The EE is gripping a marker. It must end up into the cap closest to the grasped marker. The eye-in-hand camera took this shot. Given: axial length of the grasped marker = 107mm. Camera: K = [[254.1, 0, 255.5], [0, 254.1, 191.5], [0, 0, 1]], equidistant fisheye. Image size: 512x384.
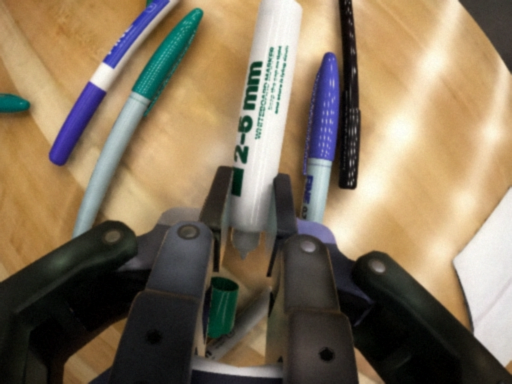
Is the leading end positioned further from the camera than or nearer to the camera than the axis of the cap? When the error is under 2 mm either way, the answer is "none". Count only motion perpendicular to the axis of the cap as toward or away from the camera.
nearer

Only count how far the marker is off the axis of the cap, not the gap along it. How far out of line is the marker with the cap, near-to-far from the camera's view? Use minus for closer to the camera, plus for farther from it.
-3 mm

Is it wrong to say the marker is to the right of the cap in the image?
No

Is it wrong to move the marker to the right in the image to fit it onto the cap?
Yes

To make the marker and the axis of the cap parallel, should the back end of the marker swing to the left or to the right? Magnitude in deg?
5° right

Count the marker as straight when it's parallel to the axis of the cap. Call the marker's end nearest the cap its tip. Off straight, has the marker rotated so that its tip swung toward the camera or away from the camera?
Away from the camera

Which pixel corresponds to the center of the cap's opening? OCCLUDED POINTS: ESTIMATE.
(222, 284)

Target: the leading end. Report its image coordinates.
(242, 259)

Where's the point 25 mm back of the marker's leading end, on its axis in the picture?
(251, 202)

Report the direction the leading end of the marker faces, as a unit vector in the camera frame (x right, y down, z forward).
[-0.15, 0.97, 0.19]

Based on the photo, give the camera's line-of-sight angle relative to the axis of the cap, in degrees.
65

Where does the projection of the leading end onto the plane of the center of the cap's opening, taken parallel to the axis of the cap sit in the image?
(235, 290)
